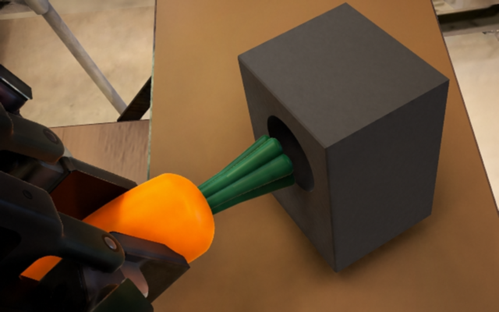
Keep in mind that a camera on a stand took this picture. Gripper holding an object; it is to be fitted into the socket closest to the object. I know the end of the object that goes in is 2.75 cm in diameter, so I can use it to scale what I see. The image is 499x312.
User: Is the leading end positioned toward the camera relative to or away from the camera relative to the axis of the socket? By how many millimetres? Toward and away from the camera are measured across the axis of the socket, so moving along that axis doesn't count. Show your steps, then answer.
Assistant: Leading end at [282, 157], socket at [289, 154]
Gap along the axis ≈ 2.3 mm
Pushed straight in, it lands at [288, 154]
Its miss has a component of 1.6 px away from the camera
Scale that way ≈ 0.83 px/mm
Offset = 1.6 / 0.83 = 1.9 mm
Answer: away, 1.9 mm

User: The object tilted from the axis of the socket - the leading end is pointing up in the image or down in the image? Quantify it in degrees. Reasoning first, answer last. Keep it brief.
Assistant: Leading end at [282, 157]
50 mm back along its center line: [155, 229]
If it were straight, that would be at [154, 227]
The difference has a component of 1.7 px down in the image
At about 3.04 px/mm, that's 1.7 / 3.04 = 0.6 mm
Its back end leans asin(0.6 / 50) = 1° that way, so its leading end points up in the image
Answer: up, 1°

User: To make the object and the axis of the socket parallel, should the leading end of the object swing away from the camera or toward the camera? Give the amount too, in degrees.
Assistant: toward, 1°
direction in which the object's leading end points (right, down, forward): [0.85, -0.47, 0.24]
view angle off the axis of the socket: 73°
